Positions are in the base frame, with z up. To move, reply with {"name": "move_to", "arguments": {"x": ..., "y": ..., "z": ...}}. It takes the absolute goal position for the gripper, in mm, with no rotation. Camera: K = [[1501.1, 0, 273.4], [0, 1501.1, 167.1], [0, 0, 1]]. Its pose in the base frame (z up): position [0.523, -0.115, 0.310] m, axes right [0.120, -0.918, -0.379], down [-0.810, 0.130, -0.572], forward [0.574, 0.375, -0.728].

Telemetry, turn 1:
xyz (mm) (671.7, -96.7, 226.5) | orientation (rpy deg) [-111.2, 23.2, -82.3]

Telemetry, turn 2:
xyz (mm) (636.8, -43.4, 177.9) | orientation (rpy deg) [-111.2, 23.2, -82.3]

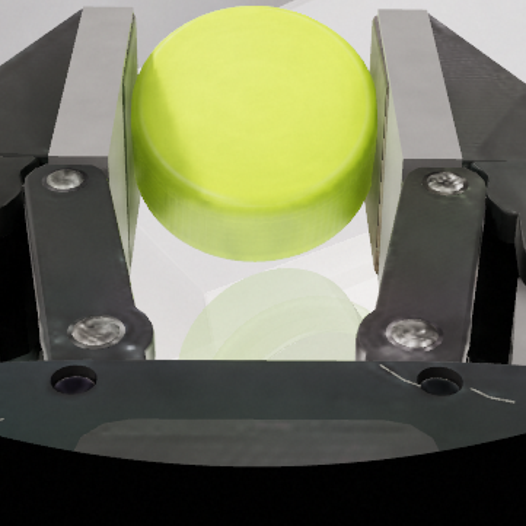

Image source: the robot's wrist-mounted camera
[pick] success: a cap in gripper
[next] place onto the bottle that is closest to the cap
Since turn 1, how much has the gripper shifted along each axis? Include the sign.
(-34.9, 53.3, -48.6)
